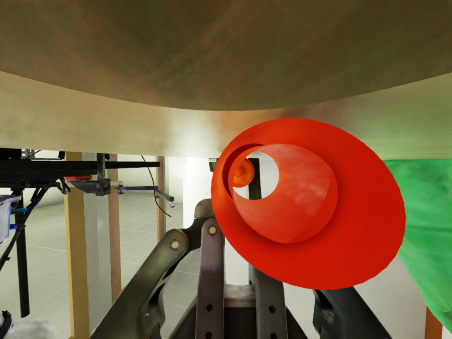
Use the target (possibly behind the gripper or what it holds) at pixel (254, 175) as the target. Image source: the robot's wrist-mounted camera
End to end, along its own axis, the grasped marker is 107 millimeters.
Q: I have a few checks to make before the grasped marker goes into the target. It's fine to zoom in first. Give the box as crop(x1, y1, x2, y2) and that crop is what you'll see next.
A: crop(180, 120, 310, 250)
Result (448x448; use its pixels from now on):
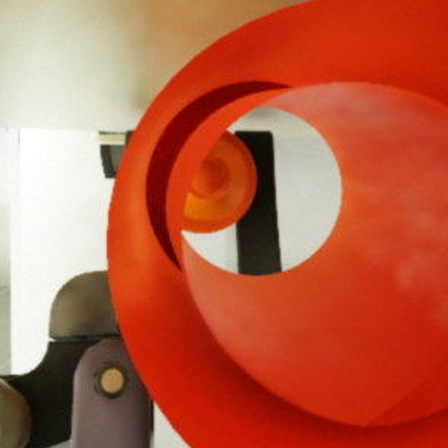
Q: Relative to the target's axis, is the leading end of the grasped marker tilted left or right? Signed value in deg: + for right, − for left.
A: 1
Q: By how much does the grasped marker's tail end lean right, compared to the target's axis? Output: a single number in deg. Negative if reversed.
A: -1
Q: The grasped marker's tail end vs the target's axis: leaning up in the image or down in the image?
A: Down
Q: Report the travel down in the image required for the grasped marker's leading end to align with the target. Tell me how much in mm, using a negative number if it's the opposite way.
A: -0.1
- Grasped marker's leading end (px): (209, 176)
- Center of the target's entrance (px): (255, 191)
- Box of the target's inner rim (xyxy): [171, 107, 339, 274]
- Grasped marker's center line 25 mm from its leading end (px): (199, 179)
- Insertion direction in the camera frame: [-0.05, 0.04, -1.00]
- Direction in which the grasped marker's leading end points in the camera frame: [-0.03, -0.03, -1.00]
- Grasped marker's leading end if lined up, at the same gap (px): (226, 175)
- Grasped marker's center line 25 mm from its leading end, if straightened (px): (201, 168)
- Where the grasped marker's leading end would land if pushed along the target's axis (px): (226, 193)
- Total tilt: 4°
